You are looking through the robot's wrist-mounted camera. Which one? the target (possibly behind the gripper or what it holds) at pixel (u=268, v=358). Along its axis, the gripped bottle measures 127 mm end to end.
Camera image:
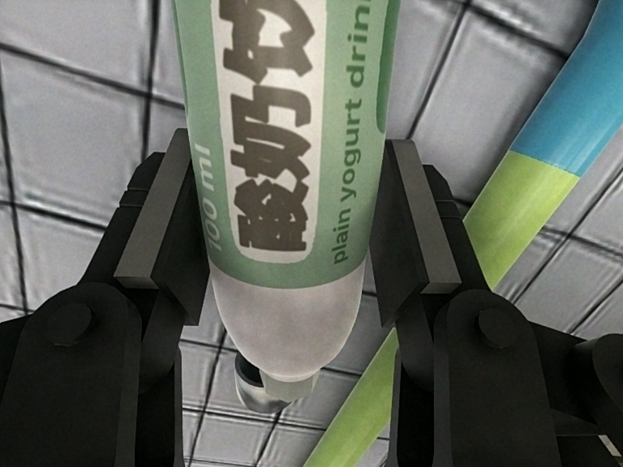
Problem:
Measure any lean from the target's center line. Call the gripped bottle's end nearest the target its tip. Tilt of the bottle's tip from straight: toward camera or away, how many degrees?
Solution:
Away, 4°
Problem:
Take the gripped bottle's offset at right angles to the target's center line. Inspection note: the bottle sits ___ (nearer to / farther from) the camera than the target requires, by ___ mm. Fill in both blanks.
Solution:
Nearer to, 11.7 mm
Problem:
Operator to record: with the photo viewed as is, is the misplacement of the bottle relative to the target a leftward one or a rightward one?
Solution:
Rightward
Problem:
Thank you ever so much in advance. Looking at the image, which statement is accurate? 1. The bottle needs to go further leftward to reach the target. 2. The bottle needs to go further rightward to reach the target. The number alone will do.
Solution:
1
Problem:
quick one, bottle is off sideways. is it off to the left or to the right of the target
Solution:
to the right
